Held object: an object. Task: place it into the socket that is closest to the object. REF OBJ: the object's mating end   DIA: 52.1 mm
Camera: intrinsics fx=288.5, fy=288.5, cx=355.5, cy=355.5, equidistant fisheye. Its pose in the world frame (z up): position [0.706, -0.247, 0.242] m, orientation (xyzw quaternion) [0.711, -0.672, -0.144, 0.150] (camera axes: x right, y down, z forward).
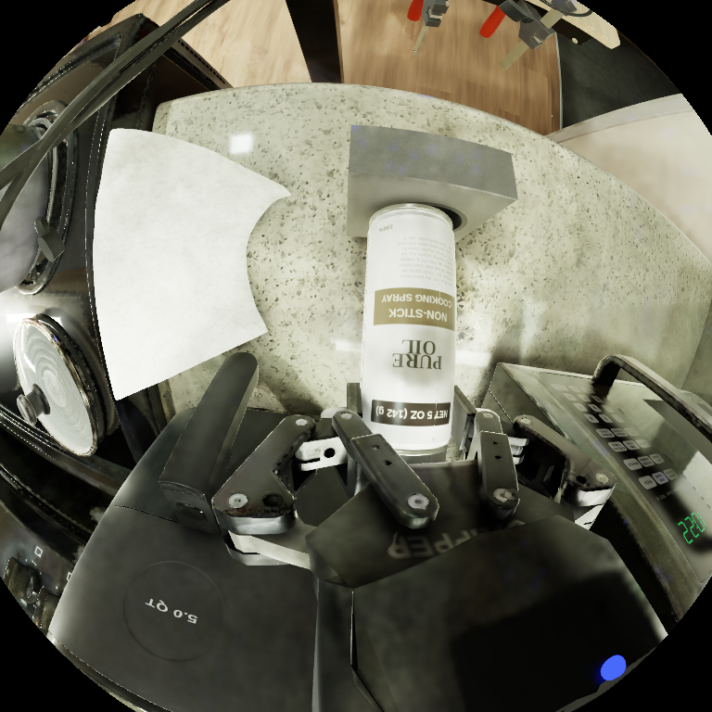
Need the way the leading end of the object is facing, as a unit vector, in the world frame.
[0.89, -0.01, -0.46]
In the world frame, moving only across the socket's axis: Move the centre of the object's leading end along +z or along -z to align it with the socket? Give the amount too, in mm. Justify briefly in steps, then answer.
Move right ≈ 6.3 mm, along [0.08, -0.98, 0.20]
Move farther from the camera ≈ 6.7 mm, along [-0.30, -0.21, -0.93]
z: 6.3 × 0.2 + 6.7 × -0.93 = -5.0 mm
Answer: -z, 5.0 mm
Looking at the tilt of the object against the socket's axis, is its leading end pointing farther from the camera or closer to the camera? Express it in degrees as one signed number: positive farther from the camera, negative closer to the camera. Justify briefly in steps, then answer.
If it were straight, the object would be seen about 69° from end-on
It's seen about 61° from end-on
Its tail end leans 69 - 61 = 8° closer to the camera, so its leading end points farther from the camera
Answer: 8
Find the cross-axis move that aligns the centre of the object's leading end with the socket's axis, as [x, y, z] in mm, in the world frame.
[-1.5, -7.6, -5.0]
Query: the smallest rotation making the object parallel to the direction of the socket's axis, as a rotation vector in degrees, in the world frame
[1, -9, 1]
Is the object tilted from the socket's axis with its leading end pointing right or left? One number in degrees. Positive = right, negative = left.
-1
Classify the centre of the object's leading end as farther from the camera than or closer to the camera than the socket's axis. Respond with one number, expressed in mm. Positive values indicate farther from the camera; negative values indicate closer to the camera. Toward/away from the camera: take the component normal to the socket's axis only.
-6.7
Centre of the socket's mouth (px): [420, 221]
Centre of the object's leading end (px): [410, 225]
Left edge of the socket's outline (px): [379, 220]
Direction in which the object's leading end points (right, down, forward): [0.06, -1.00, 0.05]
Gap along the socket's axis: 5.6 mm
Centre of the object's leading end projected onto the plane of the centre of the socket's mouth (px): [410, 217]
